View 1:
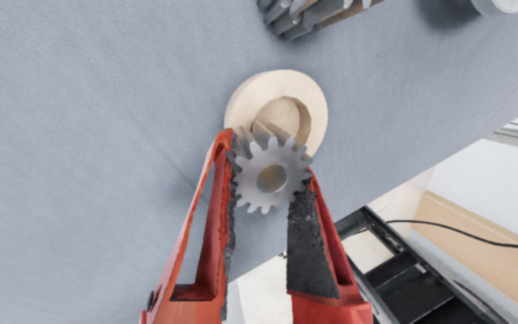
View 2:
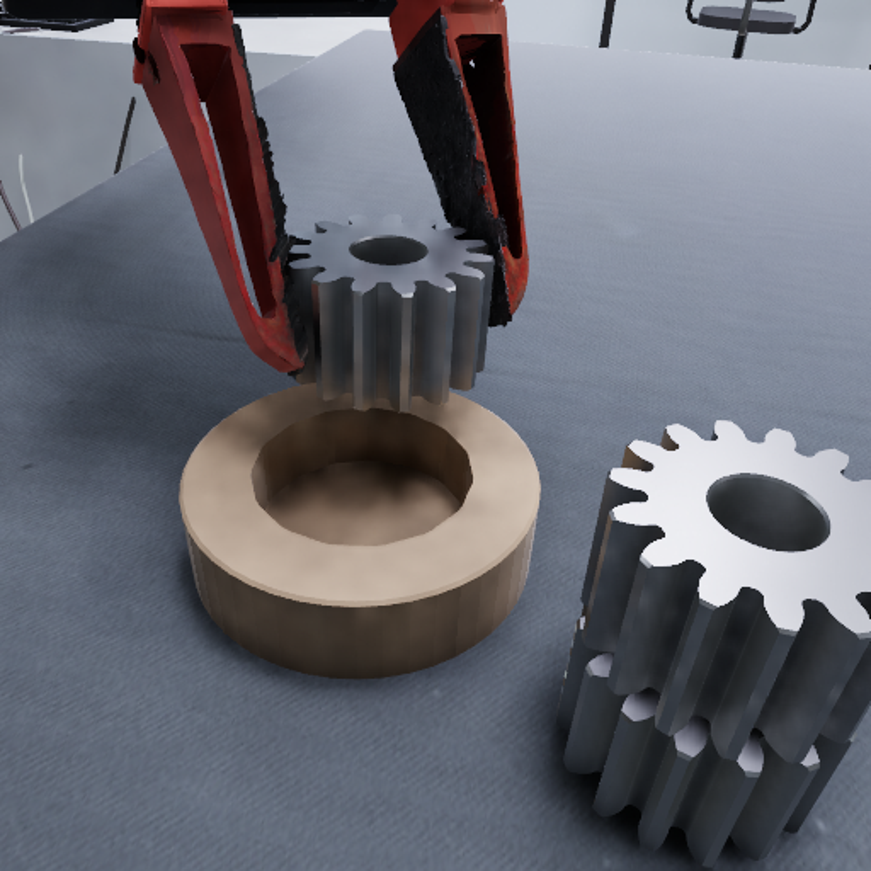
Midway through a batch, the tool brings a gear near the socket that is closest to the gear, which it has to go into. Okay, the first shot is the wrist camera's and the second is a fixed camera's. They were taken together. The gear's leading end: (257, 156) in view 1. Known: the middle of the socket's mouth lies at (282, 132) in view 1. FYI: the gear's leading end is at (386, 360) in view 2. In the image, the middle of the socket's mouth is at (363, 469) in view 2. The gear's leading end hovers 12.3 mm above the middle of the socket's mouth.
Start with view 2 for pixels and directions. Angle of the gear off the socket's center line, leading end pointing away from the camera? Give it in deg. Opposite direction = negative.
-1
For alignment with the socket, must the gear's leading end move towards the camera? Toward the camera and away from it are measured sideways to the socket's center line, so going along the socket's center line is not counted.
yes
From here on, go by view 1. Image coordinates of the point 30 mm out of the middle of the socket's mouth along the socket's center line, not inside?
(307, 149)
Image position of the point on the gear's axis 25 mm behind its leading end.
(272, 179)
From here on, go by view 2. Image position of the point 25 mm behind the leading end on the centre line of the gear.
(388, 250)
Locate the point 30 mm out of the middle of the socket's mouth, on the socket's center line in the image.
(361, 339)
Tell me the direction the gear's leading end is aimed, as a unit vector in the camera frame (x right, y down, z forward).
[-0.05, 0.82, 0.57]
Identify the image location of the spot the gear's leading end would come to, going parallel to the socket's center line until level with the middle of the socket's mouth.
(386, 407)
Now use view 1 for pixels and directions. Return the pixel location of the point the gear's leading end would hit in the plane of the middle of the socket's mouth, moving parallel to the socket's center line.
(251, 148)
